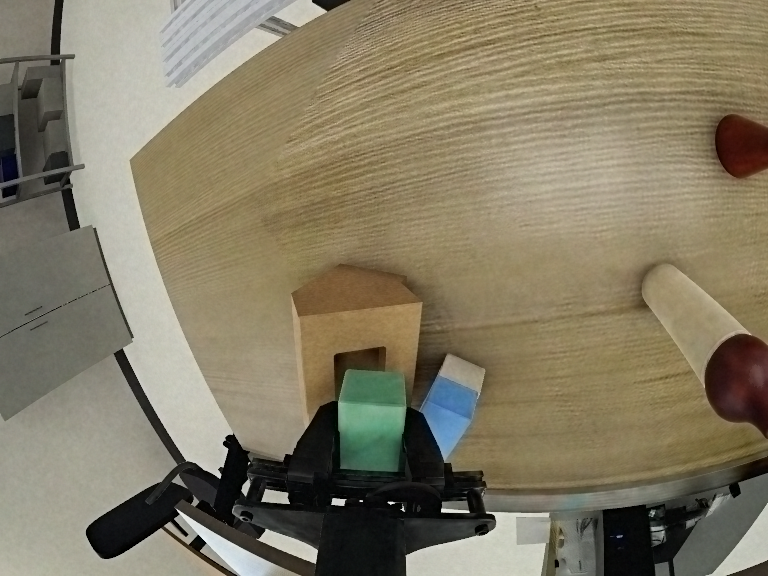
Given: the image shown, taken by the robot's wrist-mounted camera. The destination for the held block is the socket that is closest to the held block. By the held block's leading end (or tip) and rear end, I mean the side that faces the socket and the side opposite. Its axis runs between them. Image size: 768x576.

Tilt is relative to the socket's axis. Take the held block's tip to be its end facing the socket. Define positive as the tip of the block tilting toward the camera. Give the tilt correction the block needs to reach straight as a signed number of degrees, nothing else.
14

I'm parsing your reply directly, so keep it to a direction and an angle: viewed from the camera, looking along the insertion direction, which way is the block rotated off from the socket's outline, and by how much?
clockwise 2°

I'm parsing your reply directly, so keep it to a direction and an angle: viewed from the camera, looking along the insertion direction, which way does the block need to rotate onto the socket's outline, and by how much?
counterclockwise 2°

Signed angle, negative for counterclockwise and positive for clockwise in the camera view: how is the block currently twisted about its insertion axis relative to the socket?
2°

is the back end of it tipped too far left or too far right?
left

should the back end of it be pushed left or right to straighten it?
right
